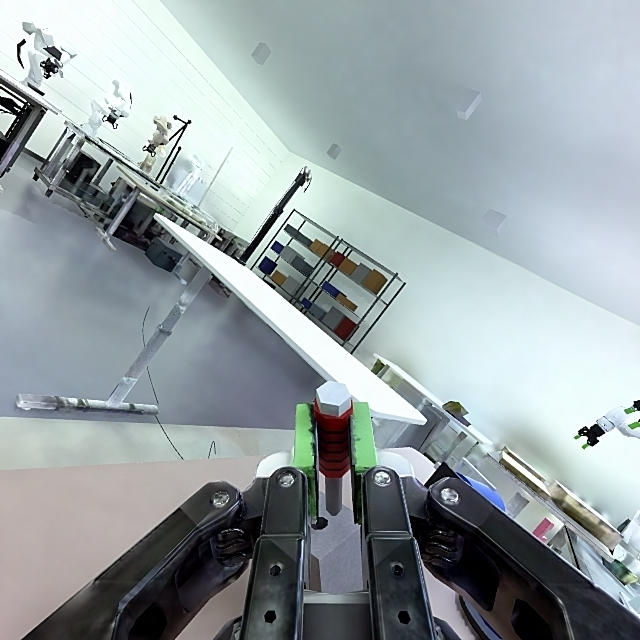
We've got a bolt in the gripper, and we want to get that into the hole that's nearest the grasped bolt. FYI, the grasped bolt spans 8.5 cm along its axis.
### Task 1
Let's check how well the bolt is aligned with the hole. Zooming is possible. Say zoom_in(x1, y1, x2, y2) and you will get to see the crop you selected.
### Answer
zoom_in(270, 440, 390, 560)
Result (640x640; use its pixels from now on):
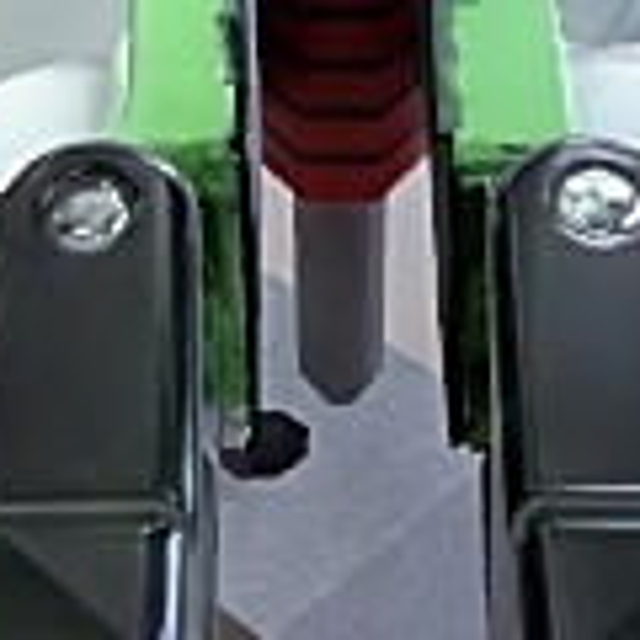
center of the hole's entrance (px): (260, 443)
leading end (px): (340, 380)
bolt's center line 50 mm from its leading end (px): (339, 53)
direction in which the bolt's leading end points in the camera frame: [0.02, 0.82, 0.57]
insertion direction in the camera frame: [0.07, 0.98, 0.17]
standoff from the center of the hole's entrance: 7.7 mm
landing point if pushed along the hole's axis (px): (345, 452)

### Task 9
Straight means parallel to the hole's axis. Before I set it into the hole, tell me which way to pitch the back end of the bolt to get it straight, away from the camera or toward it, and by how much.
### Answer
Away from the camera by 25°

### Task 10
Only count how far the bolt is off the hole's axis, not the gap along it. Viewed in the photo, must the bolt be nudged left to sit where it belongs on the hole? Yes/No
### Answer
Yes

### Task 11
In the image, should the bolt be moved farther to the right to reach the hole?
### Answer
No

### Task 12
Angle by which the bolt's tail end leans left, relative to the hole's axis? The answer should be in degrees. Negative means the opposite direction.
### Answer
-2
